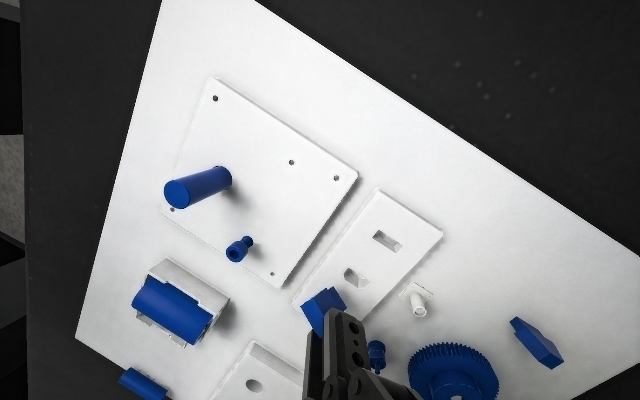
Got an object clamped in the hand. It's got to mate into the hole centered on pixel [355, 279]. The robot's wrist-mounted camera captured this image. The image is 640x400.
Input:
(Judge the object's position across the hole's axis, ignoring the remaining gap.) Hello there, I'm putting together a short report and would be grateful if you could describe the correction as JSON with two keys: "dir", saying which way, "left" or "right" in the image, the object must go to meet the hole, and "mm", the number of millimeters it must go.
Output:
{"dir": "right", "mm": 11.6}
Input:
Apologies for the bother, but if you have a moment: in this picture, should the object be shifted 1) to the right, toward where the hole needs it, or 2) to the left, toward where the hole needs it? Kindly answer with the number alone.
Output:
1
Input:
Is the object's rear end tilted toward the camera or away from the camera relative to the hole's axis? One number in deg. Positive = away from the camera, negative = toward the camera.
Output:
-11.3
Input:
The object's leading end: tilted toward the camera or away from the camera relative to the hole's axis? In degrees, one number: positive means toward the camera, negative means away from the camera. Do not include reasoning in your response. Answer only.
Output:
-11.3
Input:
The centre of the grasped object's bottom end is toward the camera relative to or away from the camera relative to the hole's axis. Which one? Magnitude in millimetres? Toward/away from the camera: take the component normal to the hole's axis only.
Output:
Away, 8.3 mm
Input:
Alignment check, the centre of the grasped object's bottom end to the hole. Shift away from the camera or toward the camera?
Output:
Toward
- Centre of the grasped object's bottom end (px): (336, 299)
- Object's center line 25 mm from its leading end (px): (316, 317)
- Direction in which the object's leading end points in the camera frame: [0.51, -0.06, 0.86]
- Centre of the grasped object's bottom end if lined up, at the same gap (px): (354, 292)
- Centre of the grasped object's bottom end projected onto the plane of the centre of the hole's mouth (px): (338, 286)
